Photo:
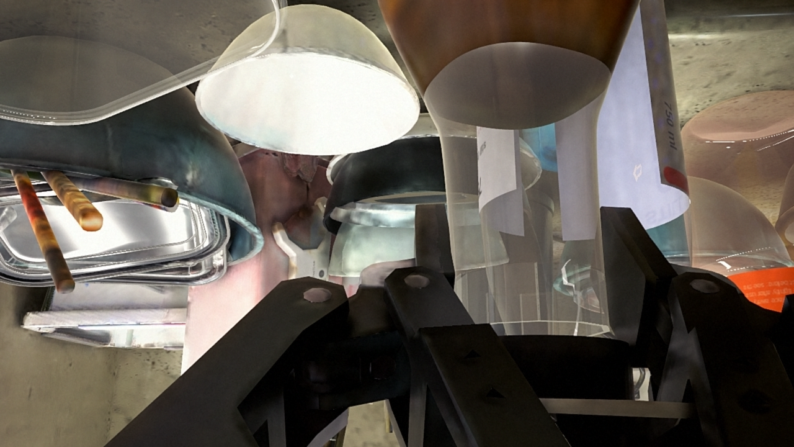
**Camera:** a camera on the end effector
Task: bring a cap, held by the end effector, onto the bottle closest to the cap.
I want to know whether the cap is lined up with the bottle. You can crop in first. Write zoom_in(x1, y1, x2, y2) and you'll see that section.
zoom_in(390, 177, 660, 447)
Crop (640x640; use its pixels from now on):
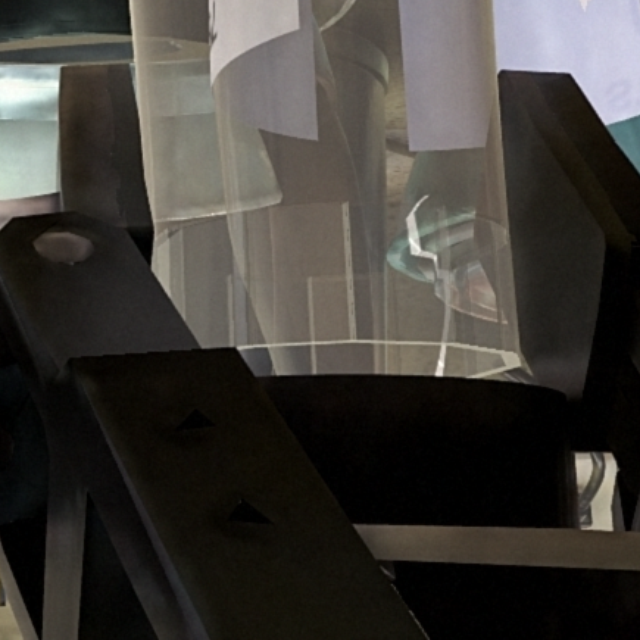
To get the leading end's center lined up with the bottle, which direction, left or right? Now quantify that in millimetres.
Left, 0.5 mm
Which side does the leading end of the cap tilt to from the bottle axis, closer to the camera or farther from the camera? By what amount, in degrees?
Closer, 1 deg
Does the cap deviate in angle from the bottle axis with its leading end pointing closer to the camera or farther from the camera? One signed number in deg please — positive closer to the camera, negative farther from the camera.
1
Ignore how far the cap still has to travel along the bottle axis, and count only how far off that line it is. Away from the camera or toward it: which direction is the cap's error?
Toward the camera.
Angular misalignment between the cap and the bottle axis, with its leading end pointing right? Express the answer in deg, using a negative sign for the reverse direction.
1
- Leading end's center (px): [338, 399]
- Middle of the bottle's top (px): [331, 367]
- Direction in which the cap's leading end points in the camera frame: [0.02, -0.96, 0.27]
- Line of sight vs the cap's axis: 84 deg
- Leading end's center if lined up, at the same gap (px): [333, 405]
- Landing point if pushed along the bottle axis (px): [336, 361]
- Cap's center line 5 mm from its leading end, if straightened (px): [341, 454]
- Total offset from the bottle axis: 4.5 mm
